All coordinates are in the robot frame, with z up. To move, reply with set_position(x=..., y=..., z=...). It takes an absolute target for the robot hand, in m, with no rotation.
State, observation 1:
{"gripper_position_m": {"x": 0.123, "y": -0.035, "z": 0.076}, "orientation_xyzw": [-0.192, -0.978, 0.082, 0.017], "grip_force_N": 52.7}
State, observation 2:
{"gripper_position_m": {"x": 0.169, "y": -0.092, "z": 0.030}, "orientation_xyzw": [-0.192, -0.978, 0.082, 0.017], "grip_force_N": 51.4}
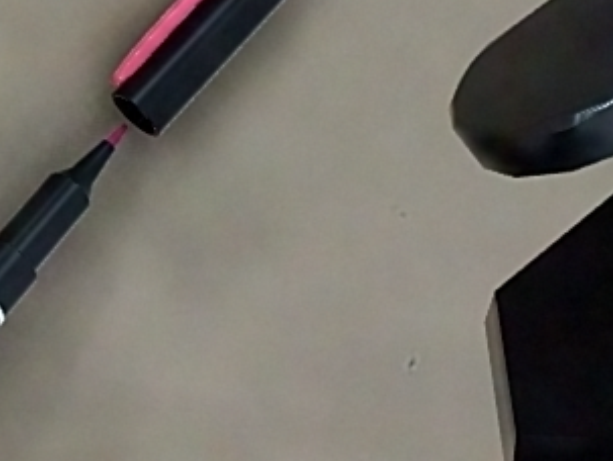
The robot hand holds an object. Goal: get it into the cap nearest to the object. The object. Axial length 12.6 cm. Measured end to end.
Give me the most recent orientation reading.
[-0.192, -0.978, 0.082, 0.017]

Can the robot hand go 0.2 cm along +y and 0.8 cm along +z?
set_position(x=0.169, y=-0.090, z=0.038)

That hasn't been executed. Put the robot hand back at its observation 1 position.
set_position(x=0.123, y=-0.035, z=0.076)
